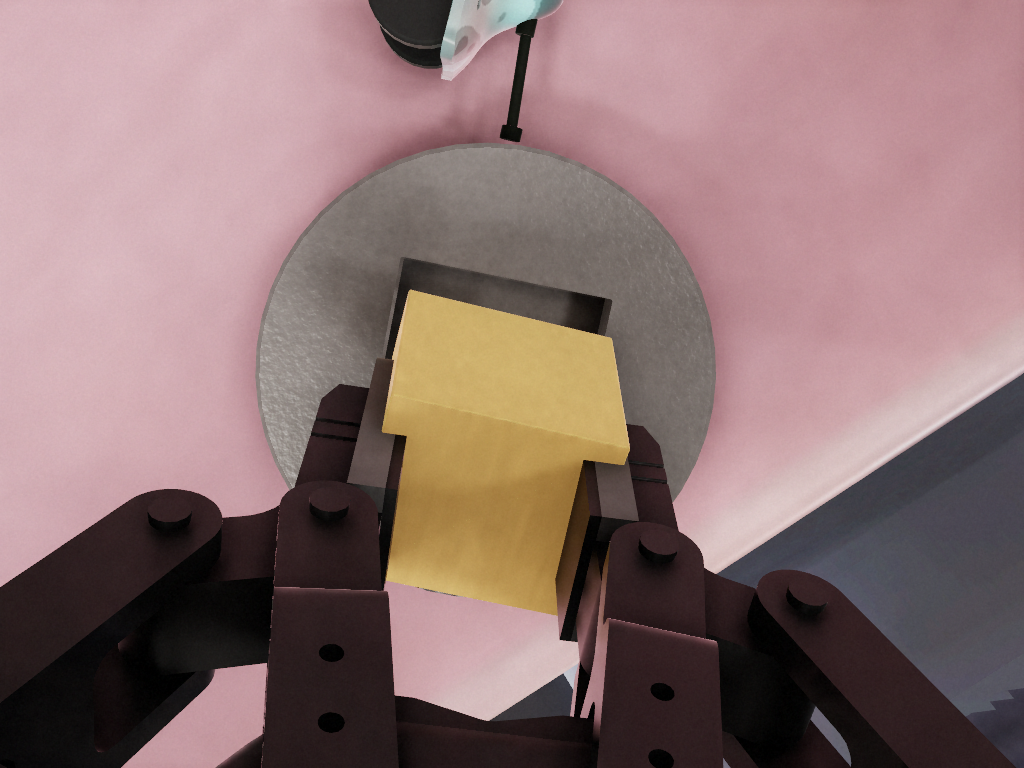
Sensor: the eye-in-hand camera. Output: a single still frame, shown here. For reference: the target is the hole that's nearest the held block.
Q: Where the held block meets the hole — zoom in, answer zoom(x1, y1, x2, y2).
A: zoom(210, 60, 680, 530)
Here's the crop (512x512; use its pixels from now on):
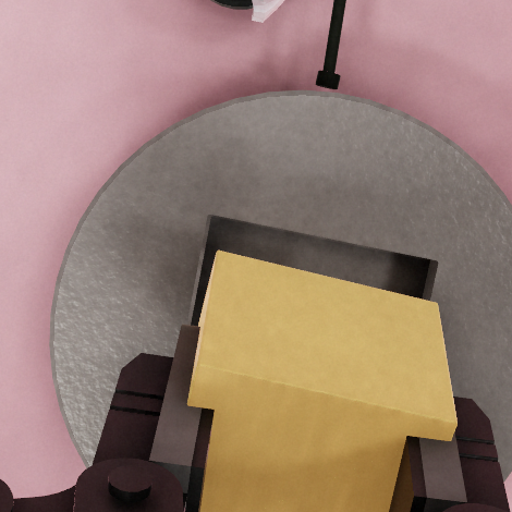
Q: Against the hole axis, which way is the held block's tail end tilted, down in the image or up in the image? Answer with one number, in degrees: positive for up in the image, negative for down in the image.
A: -21
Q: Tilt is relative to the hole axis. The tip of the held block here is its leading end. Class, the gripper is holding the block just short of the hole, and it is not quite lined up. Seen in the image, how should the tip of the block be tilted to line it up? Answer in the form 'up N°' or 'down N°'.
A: down 21°
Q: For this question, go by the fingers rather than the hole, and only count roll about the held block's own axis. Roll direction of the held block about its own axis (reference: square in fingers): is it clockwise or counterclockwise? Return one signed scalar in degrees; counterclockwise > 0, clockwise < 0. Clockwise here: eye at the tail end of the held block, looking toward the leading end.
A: -6
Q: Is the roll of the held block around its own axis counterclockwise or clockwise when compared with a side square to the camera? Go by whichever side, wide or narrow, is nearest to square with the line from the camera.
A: Clockwise
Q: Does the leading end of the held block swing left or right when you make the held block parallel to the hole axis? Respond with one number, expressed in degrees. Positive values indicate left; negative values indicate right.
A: 1
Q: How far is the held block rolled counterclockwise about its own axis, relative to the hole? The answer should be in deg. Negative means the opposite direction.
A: -3
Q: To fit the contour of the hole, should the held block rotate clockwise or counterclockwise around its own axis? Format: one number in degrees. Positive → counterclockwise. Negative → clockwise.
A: 3
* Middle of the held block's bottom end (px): (301, 365)
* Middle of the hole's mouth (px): (301, 346)
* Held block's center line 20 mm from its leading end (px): (299, 438)
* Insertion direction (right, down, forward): [-0.03, -0.16, 0.99]
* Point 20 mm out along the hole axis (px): (302, 366)
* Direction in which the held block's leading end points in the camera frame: [0.00, -0.51, 0.86]
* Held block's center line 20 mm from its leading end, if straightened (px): (302, 389)
